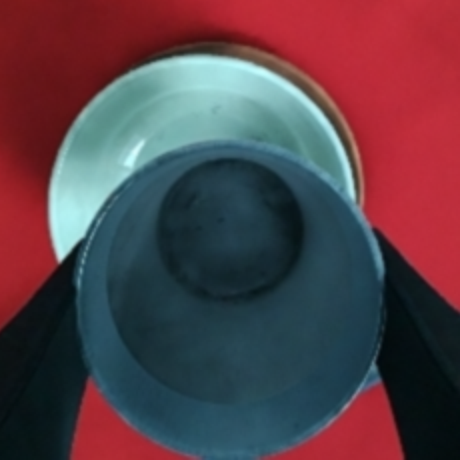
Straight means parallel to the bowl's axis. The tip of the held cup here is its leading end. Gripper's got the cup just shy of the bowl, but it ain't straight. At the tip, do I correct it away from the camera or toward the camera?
Toward

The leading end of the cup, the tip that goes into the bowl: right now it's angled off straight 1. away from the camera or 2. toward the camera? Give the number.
1

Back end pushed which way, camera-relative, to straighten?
Away from the camera.

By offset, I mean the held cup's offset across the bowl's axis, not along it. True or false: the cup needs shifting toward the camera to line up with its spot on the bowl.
True

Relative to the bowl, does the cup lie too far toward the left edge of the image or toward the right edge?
It lies too far toward the right edge.

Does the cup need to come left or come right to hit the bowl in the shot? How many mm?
Left, 12.3 mm

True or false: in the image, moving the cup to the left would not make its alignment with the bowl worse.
True
